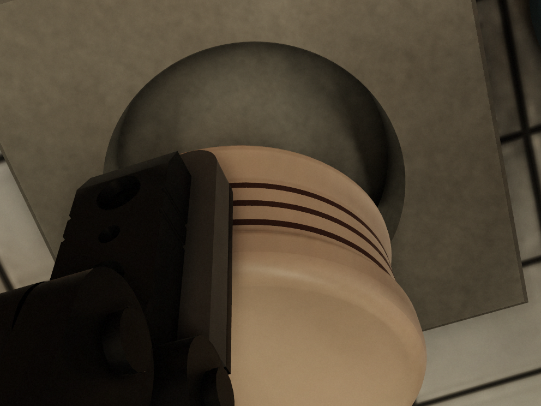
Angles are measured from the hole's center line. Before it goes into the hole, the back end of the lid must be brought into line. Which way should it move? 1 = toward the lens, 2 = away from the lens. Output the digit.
1
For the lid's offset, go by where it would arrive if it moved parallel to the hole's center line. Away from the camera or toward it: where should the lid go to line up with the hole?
Toward it
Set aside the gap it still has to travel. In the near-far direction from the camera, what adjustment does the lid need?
Move it nearer the camera.
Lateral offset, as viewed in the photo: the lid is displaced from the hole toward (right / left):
Left
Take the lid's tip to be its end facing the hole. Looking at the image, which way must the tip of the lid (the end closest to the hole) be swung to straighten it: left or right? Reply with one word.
right
